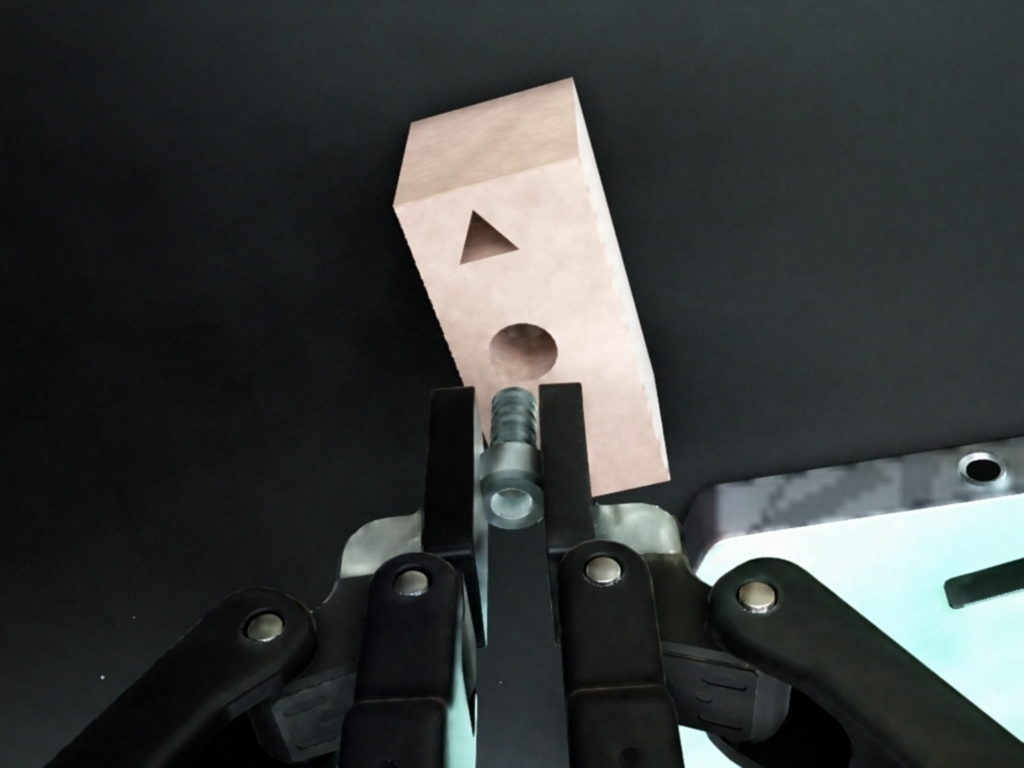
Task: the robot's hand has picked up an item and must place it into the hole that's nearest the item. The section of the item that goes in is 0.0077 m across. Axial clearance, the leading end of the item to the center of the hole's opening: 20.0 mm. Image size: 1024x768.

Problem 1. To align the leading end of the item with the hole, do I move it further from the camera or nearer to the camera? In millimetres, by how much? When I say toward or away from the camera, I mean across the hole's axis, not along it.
2.6 mm further
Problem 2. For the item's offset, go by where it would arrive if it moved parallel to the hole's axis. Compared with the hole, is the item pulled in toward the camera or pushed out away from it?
Pulled in
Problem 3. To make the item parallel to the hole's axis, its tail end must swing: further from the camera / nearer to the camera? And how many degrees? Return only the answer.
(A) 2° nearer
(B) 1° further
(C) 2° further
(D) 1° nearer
A
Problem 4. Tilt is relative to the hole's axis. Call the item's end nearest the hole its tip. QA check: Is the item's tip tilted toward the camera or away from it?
The tip is tilted 2° toward the camera.
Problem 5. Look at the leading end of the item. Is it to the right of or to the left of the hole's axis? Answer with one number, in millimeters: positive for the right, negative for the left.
-1.5
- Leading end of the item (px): (514, 404)
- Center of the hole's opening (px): (522, 352)
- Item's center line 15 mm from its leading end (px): (512, 461)
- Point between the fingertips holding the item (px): (508, 429)
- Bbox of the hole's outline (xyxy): [488, 323, 557, 380]
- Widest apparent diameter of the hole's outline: 70 px
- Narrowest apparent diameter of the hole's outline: 58 px
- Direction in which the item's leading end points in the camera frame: [0.02, -0.61, 0.80]
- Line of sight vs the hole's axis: 34°
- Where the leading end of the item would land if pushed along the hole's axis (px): (515, 340)
